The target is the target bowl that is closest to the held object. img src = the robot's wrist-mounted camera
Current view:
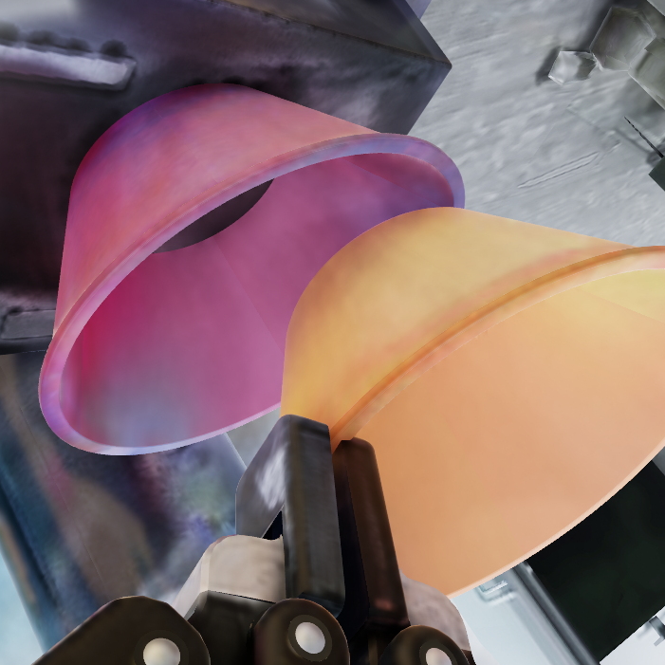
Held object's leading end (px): (394, 303)
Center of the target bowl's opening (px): (275, 318)
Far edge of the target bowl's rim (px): (327, 373)
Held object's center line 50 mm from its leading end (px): (500, 446)
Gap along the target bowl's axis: 12.6 mm
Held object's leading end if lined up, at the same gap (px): (299, 355)
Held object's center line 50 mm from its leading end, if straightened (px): (509, 459)
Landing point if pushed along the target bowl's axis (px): (369, 268)
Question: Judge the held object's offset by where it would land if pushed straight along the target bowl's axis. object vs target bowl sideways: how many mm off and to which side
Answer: 28.0 mm, right
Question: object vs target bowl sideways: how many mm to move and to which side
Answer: 28.0 mm, left
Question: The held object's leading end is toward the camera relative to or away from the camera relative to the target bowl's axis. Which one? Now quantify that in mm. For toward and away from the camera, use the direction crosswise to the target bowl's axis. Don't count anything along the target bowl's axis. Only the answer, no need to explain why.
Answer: Away, 7.7 mm
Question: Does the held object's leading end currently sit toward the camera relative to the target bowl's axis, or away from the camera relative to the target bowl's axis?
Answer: Away
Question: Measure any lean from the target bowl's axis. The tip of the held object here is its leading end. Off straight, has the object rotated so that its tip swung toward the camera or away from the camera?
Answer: Away from the camera
